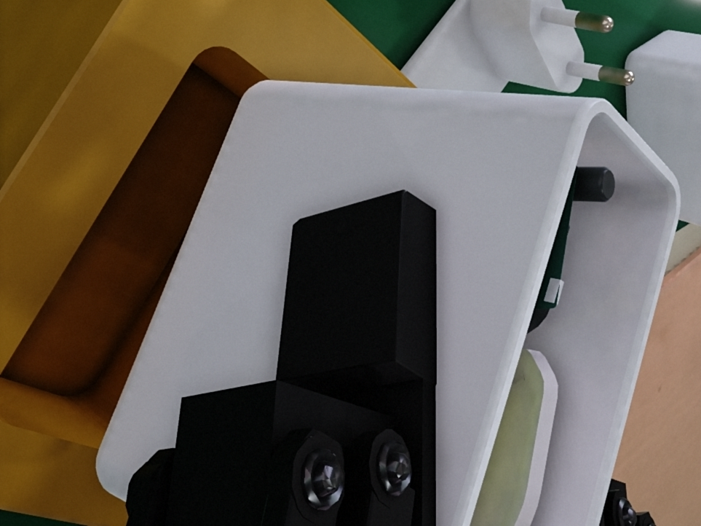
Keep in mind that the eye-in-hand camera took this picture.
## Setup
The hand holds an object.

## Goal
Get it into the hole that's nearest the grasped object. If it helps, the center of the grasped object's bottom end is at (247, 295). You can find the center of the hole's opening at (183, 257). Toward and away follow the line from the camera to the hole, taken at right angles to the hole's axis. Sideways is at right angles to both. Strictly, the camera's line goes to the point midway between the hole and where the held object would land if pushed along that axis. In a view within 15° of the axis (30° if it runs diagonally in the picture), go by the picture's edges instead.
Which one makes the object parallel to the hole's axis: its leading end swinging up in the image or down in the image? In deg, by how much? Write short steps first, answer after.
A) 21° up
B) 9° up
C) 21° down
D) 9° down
Leading end at (247, 295)
50 mm back along its center line: (534, 373)
If it were straight, that would be at (510, 437)
The difference has a component of 67.3 px up in the image
At about 9.04 px/mm, that's 67.3 / 9.04 = 7.4 mm
Its rear end leans asin(7.4 / 50) = 9° that way, so its leading end points down in the image
Answer: B

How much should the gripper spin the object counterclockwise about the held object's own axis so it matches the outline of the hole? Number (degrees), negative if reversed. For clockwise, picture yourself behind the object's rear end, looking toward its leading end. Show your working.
Across its leading end, its midline runs from (169, 499) to (316, 113)
Matched to the hole, that would run from (158, 497) to (324, 119)
So it's rolled about 4° counterclockwise
Answer: -4

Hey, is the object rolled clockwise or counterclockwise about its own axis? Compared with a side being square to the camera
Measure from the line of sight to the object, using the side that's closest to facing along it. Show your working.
Across its leading end, its midline runs from (169, 499) to (316, 113)
Square to the camera, that would run from (183, 500) to (305, 107)
So it's rolled about 5° clockwise
Answer: clockwise

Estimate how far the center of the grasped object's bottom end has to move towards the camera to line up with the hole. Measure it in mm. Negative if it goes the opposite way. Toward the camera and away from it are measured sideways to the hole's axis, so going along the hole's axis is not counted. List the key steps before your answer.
Leading end at (247, 295), hole at (183, 257)
Gap along the axis ≈ 16.8 mm
Pushed straight in, it lands at (184, 261)
Its miss has a component of 3.1 px away from the camera
Scale that way ≈ 5.17 px/mm
Offset = 3.1 / 5.17 = 0.6 mm
Answer: 0.6
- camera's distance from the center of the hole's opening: 15.0 cm
